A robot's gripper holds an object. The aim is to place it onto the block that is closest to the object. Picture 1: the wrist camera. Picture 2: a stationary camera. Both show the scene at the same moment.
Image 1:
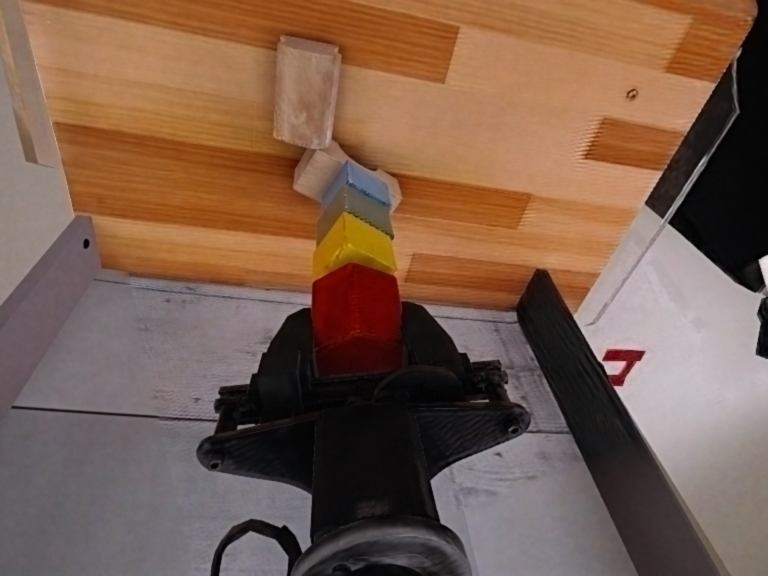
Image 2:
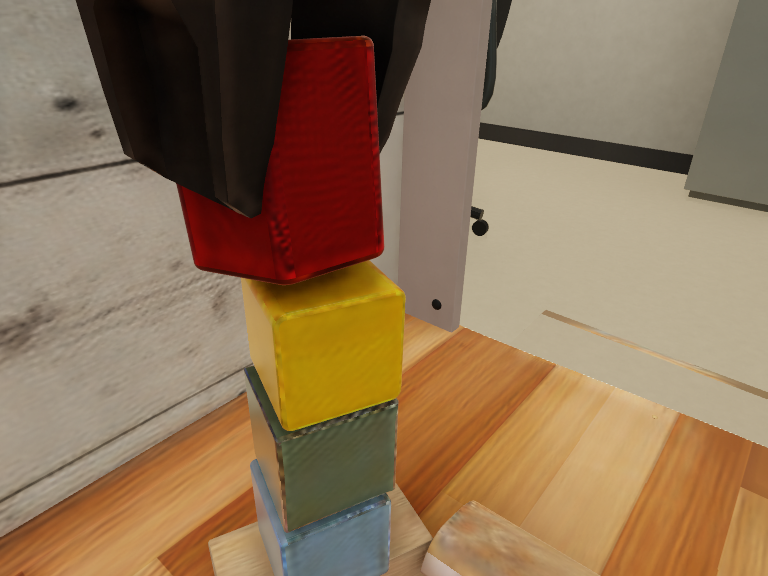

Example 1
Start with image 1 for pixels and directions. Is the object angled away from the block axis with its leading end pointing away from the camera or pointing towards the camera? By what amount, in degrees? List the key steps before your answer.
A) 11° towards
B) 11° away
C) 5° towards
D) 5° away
Leading end at (355, 296)
30 mm back along its center line: (359, 347)
If it were straight, that would be at (359, 343)
The difference has a component of 4.1 px away from the camera
At about 1.72 px/mm, that's 4.1 / 1.72 = 2.4 mm
Its rear end leans asin(2.4 / 30) = 5° that way, so its leading end points towards the camera
Final answer: C
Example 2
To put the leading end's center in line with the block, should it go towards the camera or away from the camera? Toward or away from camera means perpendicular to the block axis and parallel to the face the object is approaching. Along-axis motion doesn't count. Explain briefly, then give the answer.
Image 1: leading end at (355, 296), block at (354, 279)
Image 2: leading end at (295, 246), block at (318, 272)
Let g be the gap along the axis, d the offset away from image 1's camera, and s the offset to the right in image 1
s ≈ 0.0 mm
In image 1 it looks 7.6 mm out along the axis: 0.61 g + 0.79 d = 7.6
In image 2 it looks 5.8 mm out along the axis: 0.9 g + 0.24 d - 0.37 s = 5.8
Solving: g = 4.9 mm, d = 5.8 mm
Final answer: Towards
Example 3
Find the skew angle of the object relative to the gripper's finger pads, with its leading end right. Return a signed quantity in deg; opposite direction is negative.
1
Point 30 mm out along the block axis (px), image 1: (358, 324)
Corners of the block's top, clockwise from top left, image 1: (346, 242), (397, 270), (361, 312), (311, 288)
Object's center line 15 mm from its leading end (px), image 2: (286, 179)
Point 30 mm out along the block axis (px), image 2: (312, 132)
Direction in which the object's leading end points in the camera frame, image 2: [0.05, 0.90, 0.43]
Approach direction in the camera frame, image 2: [-0.02, 0.88, 0.47]
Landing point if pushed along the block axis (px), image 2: (296, 266)
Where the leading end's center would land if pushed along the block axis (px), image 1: (355, 289)
